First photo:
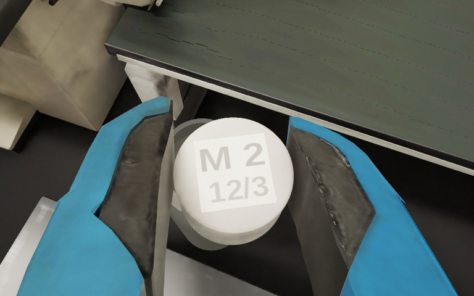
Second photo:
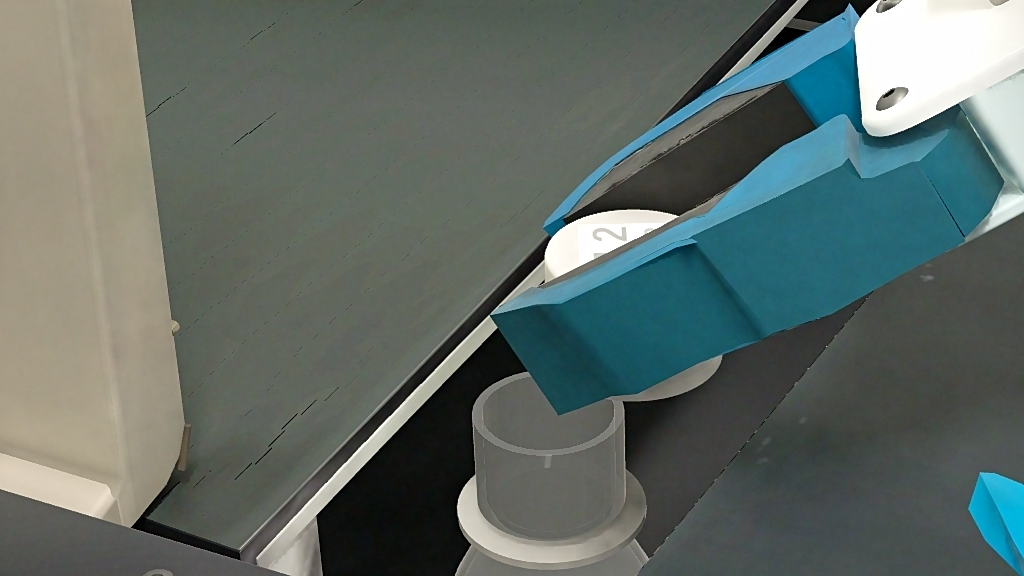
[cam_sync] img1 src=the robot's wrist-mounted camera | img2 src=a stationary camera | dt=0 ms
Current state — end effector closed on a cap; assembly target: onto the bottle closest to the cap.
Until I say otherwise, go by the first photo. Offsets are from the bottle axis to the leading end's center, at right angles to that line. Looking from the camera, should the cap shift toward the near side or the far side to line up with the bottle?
Far side

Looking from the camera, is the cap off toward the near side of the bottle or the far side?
Near side

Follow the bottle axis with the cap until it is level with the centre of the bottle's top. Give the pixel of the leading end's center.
(231, 196)

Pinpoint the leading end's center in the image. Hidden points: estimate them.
(231, 190)

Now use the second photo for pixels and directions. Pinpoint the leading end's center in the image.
(632, 351)

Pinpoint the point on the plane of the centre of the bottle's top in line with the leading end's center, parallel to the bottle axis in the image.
(633, 383)

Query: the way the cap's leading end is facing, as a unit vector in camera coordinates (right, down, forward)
[0.03, 0.85, 0.52]

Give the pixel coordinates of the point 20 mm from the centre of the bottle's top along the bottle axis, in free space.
(545, 338)

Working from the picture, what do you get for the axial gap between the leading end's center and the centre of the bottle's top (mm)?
9 mm

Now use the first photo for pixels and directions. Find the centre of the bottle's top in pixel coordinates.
(201, 154)

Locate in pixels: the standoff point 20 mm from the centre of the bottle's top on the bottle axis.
(198, 137)

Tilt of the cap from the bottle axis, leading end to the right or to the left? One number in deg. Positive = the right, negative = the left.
0

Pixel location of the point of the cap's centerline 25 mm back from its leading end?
(233, 172)

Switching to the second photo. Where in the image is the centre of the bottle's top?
(548, 411)
